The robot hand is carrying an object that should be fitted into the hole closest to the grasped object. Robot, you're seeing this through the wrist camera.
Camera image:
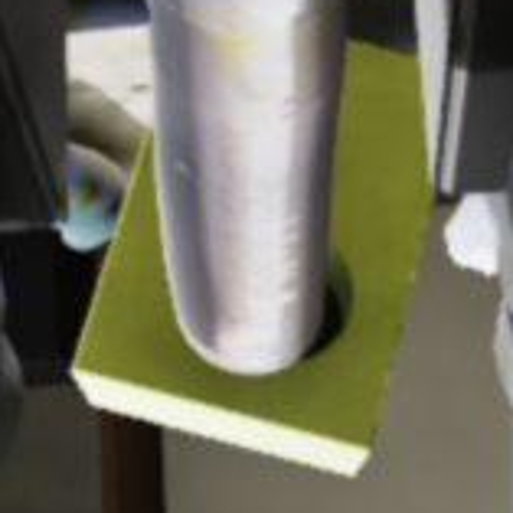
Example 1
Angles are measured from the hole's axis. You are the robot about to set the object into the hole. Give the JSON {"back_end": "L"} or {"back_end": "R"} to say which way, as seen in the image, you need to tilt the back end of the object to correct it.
{"back_end": "R"}
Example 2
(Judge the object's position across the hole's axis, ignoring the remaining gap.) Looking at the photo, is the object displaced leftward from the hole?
Yes
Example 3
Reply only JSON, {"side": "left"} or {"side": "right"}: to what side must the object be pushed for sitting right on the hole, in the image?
{"side": "right"}
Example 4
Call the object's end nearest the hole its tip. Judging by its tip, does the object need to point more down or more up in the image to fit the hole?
up
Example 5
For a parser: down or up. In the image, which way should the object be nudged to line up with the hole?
up
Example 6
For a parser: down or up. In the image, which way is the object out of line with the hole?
down
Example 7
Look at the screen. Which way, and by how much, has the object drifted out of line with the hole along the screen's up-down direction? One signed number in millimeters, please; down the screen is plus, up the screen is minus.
+5.6 mm
